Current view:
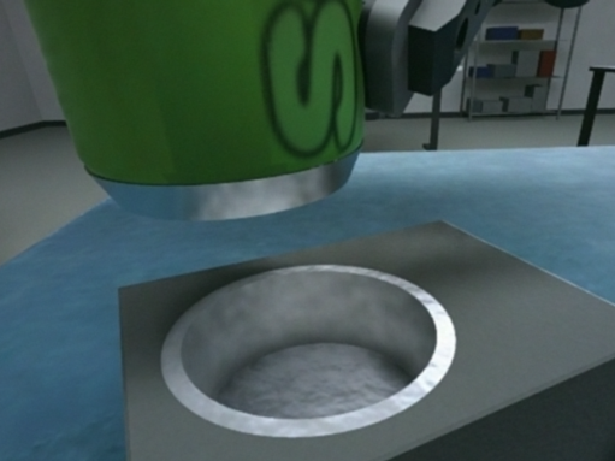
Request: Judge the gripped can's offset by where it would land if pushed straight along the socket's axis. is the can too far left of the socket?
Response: yes
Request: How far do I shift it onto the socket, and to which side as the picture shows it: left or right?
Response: 12.5 mm to the right
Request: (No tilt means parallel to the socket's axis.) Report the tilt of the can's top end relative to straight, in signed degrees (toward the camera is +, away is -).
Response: +2°
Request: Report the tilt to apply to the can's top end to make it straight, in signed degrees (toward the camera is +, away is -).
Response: -2°
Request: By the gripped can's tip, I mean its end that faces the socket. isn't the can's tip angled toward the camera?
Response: no
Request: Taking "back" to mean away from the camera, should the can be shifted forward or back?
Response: forward
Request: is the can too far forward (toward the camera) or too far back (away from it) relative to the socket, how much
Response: too far back, 9.9 mm
